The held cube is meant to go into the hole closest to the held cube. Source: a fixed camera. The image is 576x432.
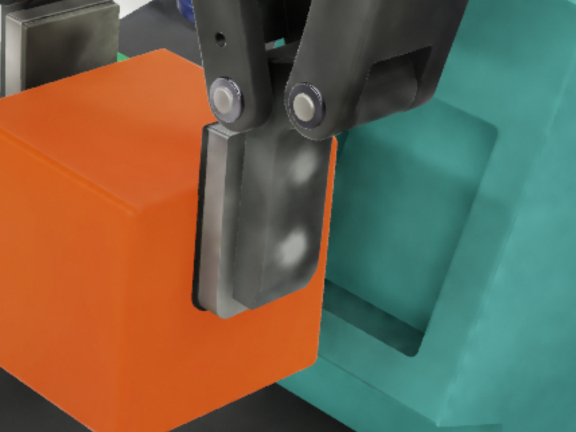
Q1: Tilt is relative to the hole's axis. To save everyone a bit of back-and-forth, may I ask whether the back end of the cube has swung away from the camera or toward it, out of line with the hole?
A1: Away
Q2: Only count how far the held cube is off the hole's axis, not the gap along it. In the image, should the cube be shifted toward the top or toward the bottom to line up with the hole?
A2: Toward the top
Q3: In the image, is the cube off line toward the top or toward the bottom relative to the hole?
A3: Toward the bottom
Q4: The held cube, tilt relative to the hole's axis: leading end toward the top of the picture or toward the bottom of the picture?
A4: Up
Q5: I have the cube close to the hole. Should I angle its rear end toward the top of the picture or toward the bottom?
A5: Top
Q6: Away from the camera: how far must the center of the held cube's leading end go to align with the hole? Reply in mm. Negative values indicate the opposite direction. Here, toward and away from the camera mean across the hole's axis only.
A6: -1.2
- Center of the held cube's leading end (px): (241, 203)
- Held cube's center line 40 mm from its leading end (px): (81, 264)
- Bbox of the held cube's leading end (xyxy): [153, 43, 342, 366]
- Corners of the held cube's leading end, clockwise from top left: (164, 43), (342, 135), (320, 366), (153, 263)
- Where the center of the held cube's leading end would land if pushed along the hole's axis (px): (360, 212)
